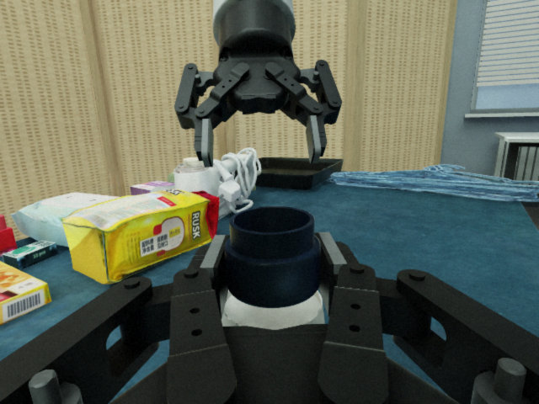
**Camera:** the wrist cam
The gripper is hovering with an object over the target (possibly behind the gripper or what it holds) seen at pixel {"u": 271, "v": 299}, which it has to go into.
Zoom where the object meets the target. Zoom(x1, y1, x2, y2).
zoom(120, 124, 400, 404)
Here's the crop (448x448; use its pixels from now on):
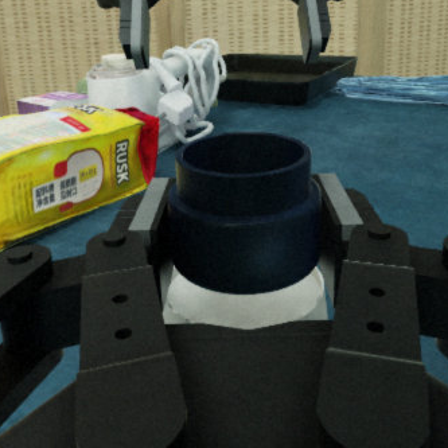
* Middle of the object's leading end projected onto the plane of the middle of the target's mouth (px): (247, 320)
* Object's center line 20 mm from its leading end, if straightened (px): (244, 188)
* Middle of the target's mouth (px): (243, 280)
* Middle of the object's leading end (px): (245, 254)
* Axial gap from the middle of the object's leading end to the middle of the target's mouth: 21.5 mm
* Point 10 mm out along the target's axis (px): (242, 253)

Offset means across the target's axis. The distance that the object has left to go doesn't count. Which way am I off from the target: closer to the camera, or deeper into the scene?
Closer to the camera.

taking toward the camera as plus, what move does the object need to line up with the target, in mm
-21.1 mm

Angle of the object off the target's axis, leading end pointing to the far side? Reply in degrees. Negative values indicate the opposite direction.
1
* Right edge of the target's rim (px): (320, 278)
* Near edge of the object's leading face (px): (247, 298)
